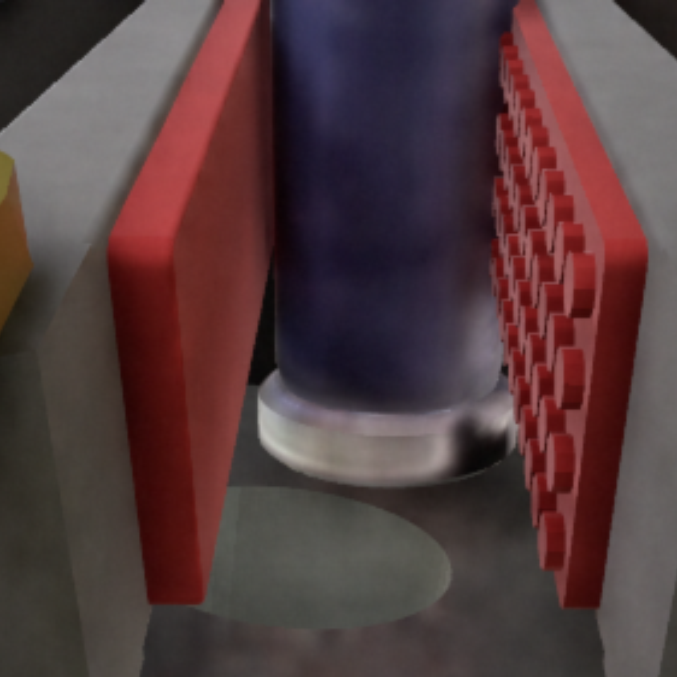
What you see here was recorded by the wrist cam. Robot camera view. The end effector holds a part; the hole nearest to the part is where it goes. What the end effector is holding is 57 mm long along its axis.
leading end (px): [387, 441]
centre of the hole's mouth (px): [287, 549]
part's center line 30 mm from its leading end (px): [394, 99]
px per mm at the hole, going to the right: 12.1
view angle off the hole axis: 63°
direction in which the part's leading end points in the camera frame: [-0.01, 0.90, 0.43]
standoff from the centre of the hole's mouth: 5.8 mm
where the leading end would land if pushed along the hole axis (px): [379, 499]
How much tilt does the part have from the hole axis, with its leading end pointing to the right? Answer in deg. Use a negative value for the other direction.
7
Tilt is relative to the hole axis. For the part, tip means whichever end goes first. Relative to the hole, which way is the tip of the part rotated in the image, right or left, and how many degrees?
Right, 7 degrees
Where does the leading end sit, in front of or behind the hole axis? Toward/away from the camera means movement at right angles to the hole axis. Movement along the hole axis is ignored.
behind
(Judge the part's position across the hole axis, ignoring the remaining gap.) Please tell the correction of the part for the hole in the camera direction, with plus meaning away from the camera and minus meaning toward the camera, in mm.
-12.6 mm
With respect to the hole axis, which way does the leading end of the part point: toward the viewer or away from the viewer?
away
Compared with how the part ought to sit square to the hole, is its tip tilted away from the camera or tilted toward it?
Away from the camera
